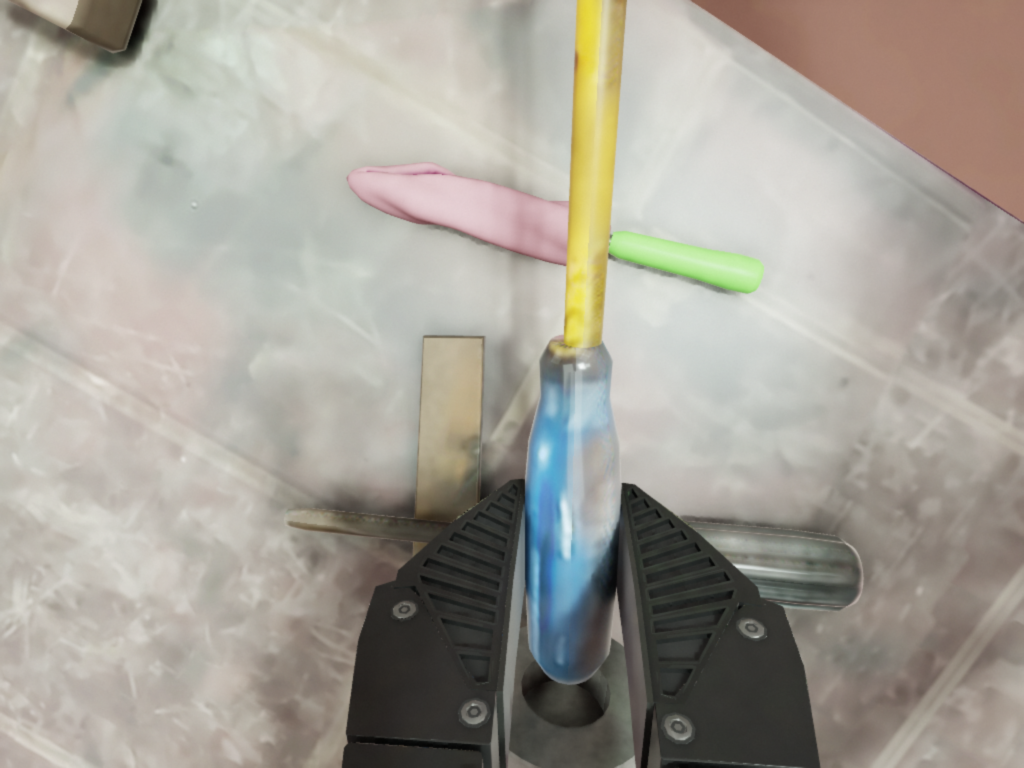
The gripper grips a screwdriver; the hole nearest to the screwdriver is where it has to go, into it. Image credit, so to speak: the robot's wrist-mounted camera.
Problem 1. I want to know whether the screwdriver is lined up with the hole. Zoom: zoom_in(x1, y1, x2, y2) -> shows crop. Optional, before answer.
zoom_in(400, 398, 770, 768)
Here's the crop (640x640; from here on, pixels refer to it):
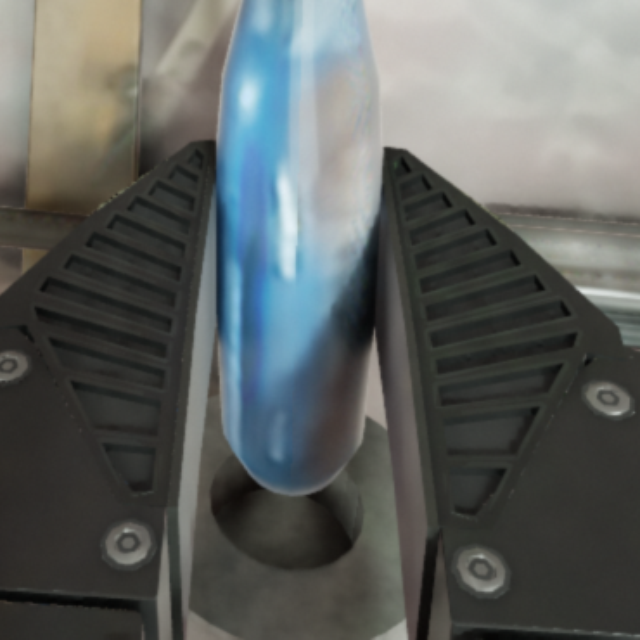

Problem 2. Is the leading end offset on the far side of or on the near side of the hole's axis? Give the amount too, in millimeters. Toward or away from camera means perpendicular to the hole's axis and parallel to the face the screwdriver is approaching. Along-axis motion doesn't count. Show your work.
Leading end at [291, 462], hole at [286, 501]
Gap along the axis ≈ 5.1 mm
Pushed straight in, it lands at [288, 485]
Its miss has a component of 15.5 px to the far side
Scale that way ≈ 4.89 px/mm
Offset = 15.5 / 4.89 = 3.2 mm
Answer: Far side, 3.2 mm

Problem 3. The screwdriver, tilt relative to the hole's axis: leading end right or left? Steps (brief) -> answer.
Leading end at [291, 462]
50 mm back along its center line: [300, 205]
If it were straight, that would be at [323, 208]
The difference has a component of 23.1 px left
At about 6.81 px/mm, that's 23.1 / 6.81 = 3.4 mm
Its rear end leans asin(3.4 / 50) = 4° that way, so its leading end points right
Answer: Right
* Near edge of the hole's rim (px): [278, 568]
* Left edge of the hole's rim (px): [210, 486]
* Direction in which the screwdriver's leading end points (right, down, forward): [0.01, 0.93, 0.36]
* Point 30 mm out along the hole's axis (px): [305, 357]
